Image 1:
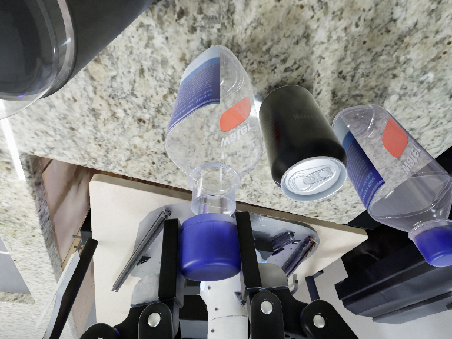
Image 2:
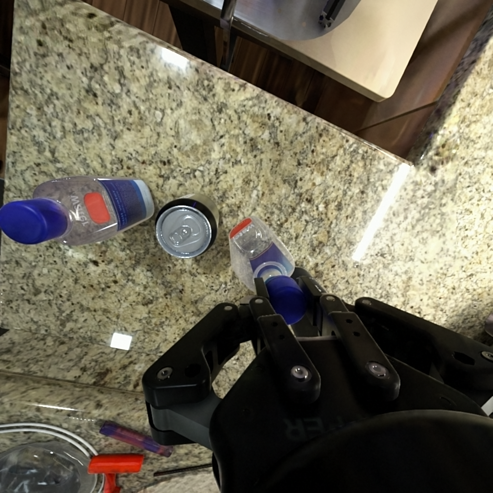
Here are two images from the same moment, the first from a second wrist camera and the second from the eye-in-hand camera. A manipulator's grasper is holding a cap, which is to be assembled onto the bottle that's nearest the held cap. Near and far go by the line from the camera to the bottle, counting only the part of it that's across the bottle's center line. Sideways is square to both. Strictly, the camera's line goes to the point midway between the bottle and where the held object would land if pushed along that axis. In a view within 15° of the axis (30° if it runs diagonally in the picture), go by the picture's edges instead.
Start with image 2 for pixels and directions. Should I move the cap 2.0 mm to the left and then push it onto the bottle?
No. Swing the cap's tail end 5.9 degrees further from the camera, pivoting on its leading end. Then make that move, and guide it straight on.
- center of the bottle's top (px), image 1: [213, 207]
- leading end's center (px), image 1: [210, 227]
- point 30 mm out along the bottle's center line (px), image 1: [212, 259]
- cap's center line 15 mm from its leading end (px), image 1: [211, 255]
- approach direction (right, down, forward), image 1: [-0.02, -0.70, 0.71]
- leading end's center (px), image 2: [280, 293]
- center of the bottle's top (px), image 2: [274, 287]
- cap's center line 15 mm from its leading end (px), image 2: [284, 302]
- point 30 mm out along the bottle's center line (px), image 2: [284, 307]
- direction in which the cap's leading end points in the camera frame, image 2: [-0.05, -0.22, 0.97]
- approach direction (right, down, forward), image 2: [-0.11, -0.30, 0.95]
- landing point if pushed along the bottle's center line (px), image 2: [276, 286]
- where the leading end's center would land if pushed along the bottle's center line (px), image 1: [210, 208]

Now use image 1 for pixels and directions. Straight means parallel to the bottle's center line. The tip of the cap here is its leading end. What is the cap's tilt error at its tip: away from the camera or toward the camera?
The tip is off by 4.8° toward the camera.
